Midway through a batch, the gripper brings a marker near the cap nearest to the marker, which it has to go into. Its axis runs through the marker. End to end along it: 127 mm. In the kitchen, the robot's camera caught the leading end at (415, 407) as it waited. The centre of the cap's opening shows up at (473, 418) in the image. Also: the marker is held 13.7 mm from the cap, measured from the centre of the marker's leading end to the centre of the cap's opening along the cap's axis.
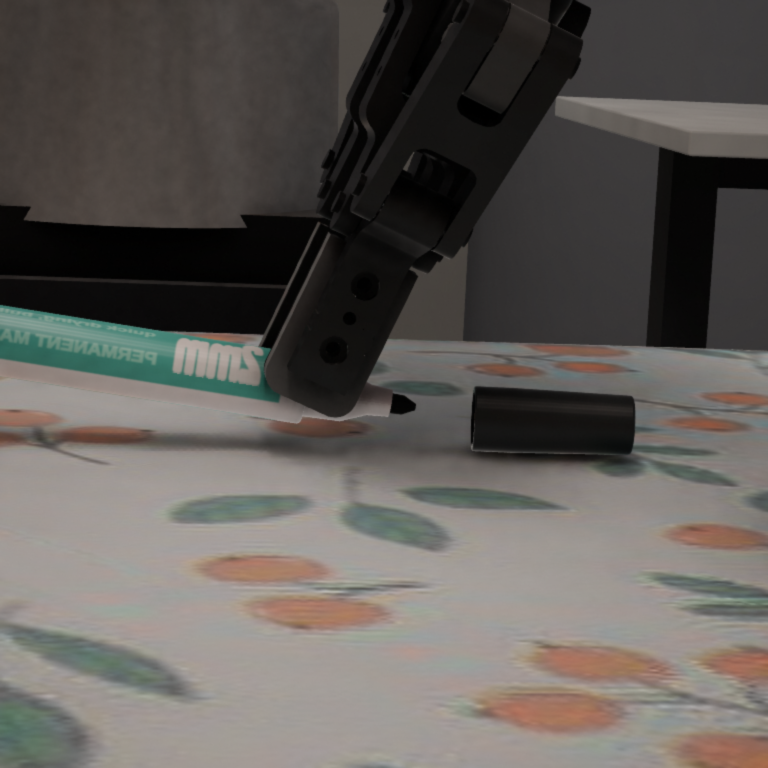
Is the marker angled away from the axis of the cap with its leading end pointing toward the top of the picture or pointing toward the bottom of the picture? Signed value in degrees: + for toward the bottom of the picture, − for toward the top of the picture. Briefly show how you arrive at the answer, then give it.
Leading end at (415, 407)
50 mm back along its center line: (202, 373)
If it were straight, that would be at (200, 397)
The difference has a component of 24.5 px toward the top of the picture
At about 4.32 px/mm, that's 24.5 / 4.32 = 5.7 mm
Its rear end leans asin(5.7 / 50) = 7° that way, so its leading end points toward the bottom of the picture
So: +7

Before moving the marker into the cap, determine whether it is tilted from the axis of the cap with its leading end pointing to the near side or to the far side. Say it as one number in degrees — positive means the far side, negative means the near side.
+5
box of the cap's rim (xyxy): [471, 391, 475, 445]
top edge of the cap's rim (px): (474, 391)
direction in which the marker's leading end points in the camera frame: [0.98, 0.16, 0.11]
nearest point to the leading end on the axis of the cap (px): (414, 416)
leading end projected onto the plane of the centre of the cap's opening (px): (474, 409)
